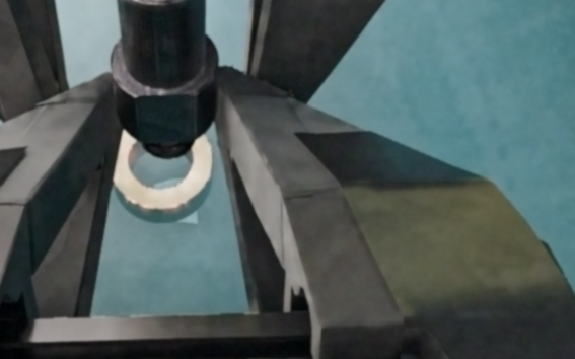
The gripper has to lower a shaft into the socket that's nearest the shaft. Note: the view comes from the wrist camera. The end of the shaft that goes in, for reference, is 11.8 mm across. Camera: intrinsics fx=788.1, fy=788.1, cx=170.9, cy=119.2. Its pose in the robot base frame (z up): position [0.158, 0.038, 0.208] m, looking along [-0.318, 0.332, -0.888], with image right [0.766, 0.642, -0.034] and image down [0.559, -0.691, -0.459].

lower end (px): (167, 139)
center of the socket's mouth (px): (160, 159)
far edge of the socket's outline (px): (157, 130)
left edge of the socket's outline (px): (128, 162)
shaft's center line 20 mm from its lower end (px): (164, 80)
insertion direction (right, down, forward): [0.03, 0.46, 0.89]
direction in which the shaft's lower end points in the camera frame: [0.02, 0.58, 0.81]
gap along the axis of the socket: 22 mm
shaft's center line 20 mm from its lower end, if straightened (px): (163, 93)
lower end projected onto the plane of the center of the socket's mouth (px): (170, 179)
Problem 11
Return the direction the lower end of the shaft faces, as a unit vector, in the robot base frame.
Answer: [0.09, -0.12, -0.99]
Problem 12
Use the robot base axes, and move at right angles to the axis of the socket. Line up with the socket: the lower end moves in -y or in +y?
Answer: +y
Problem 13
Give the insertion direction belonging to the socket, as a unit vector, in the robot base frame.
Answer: [0.00, 0.00, -1.00]
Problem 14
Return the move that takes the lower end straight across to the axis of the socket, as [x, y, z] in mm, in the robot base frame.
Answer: [-5.3, 2.5, 0.0]
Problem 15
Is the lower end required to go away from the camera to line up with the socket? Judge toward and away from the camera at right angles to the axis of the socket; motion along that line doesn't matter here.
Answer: yes
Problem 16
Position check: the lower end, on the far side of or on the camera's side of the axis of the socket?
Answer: camera's side
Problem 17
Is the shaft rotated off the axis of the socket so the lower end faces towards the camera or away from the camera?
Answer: towards
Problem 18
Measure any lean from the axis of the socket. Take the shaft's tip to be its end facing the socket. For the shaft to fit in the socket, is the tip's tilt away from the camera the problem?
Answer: No
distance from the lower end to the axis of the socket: 6 mm
